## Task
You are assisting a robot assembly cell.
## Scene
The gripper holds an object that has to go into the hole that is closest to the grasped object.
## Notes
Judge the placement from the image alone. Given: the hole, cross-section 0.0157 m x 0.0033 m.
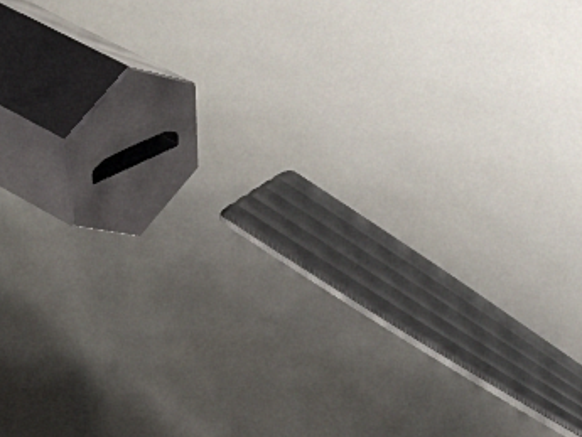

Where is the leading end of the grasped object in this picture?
[252, 191]
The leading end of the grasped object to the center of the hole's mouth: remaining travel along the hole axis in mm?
21.3 mm
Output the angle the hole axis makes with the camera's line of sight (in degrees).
49 degrees
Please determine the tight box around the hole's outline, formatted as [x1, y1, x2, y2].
[92, 131, 178, 182]
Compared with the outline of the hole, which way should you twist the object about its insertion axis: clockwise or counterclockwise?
Twist it clockwise.
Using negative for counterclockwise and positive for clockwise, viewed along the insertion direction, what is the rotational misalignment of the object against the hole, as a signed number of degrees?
-3°
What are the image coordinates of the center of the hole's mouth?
[135, 154]
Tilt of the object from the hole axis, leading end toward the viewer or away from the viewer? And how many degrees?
Toward, 10 degrees
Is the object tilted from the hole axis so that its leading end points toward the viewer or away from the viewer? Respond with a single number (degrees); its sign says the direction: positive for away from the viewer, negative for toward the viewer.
-10
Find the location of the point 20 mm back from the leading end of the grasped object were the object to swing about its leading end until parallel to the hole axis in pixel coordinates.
[361, 247]
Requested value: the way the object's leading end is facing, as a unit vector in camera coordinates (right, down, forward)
[-0.79, -0.52, 0.32]
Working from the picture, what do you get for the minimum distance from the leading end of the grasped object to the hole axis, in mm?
2.9 mm
